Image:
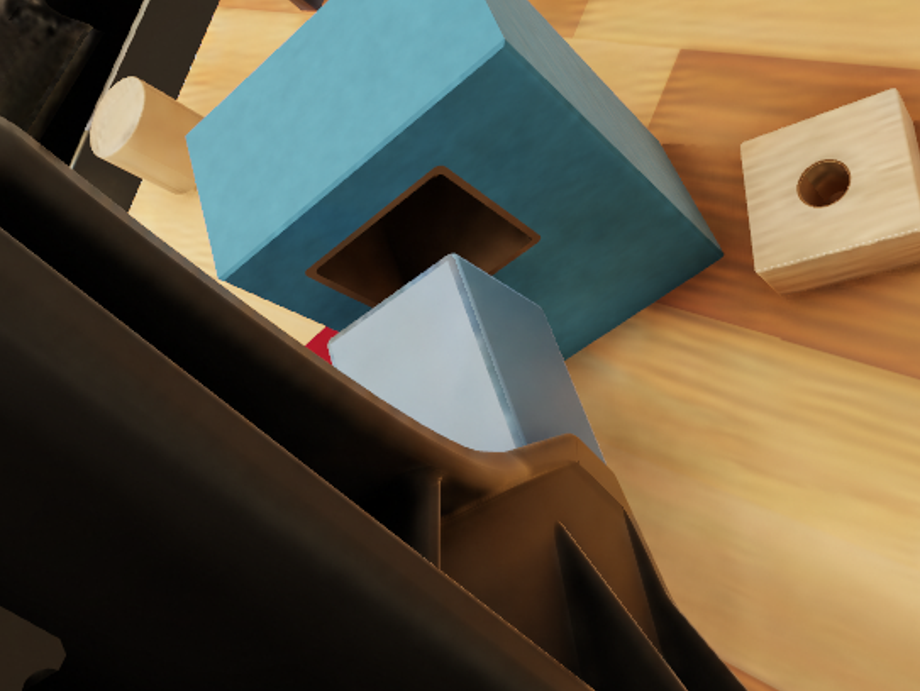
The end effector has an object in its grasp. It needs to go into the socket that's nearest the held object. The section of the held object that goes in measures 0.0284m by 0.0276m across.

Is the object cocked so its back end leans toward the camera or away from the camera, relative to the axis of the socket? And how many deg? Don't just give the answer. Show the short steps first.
Leading end at (436, 321)
20 mm back along its center line: (470, 421)
If it were straight, that would be at (472, 419)
The difference has a component of 0.5 px away from the camera
At about 2.84 px/mm, that's 0.5 / 2.84 = 0.2 mm
Its back end leans asin(0.2 / 20) = 1° that way, so its leading end points toward the camera
Final answer: away, 1 deg

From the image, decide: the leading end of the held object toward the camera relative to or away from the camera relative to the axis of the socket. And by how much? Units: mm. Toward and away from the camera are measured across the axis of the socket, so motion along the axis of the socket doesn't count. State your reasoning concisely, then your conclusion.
Leading end at (436, 321), socket at (427, 255)
Gap along the axis ≈ 12.5 mm
Pushed straight in, it lands at (416, 266)
Its miss has a component of 6.5 px away from the camera
Scale that way ≈ 3.43 px/mm
Offset = 6.5 / 3.43 = 1.9 mm
Final answer: away, 1.9 mm

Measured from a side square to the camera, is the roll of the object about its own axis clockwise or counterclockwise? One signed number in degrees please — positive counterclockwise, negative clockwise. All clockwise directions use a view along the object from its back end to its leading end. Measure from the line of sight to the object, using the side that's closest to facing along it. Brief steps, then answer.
Across its leading end, its midline runs from (377, 362) to (500, 278)
Square to the camera, that would run from (359, 347) to (513, 295)
So it's rolled about 28° counterclockwise
Final answer: 28

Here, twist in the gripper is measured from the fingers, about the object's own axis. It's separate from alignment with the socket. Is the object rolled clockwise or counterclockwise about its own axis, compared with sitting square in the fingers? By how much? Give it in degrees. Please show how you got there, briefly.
Across its leading end, its midline runs from (377, 362) to (500, 278)
Square in the fingers, that would run from (376, 362) to (500, 278)
So it's rolled about 1° counterclockwise
Final answer: counterclockwise, 1 deg
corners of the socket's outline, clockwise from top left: (313, 272), (438, 171), (533, 239), (417, 323)
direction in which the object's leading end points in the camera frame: [-0.28, -0.82, 0.49]
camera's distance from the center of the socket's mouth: 17.1 cm
